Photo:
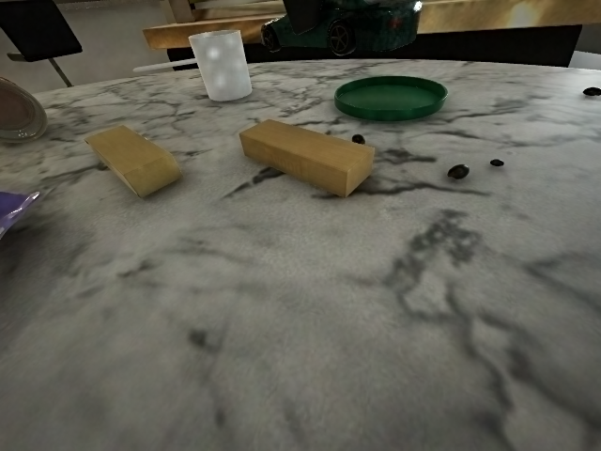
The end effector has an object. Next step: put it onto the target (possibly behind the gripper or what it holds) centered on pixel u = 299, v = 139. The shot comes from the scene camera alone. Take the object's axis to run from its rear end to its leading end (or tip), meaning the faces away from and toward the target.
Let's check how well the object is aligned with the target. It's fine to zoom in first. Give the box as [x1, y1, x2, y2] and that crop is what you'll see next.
[120, 0, 460, 340]
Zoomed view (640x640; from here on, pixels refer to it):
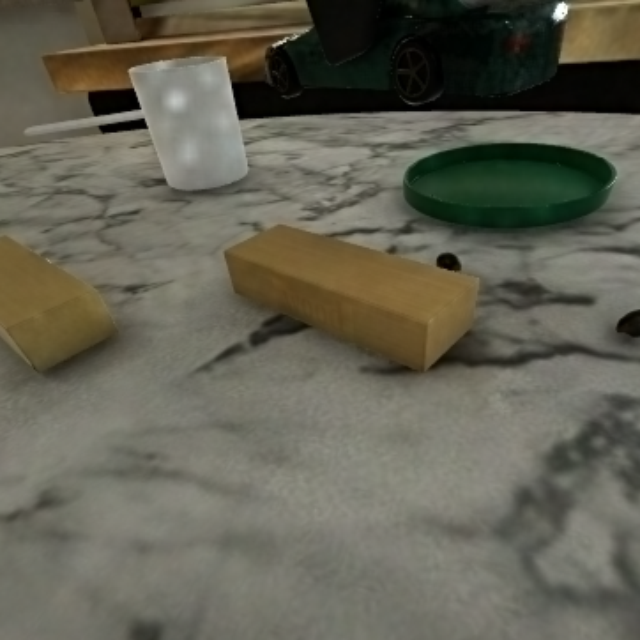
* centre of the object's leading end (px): (375, 90)
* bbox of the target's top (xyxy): [220, 222, 482, 324]
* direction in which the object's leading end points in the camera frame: [0.10, 0.69, 0.72]
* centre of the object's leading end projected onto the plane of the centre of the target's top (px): (377, 242)
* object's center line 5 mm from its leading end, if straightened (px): (375, 63)
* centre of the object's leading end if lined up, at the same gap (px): (324, 104)
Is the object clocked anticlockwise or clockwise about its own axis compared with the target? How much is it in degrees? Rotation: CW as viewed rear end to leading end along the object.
6° clockwise
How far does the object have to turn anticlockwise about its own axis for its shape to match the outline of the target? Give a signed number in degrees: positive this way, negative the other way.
+6
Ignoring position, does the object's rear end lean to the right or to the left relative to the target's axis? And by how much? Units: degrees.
1° left
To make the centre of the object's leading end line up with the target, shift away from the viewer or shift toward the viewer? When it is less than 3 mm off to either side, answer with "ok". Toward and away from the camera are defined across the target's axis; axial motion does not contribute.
toward
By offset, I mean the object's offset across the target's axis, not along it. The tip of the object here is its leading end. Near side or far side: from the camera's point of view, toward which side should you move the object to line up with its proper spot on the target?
Near side
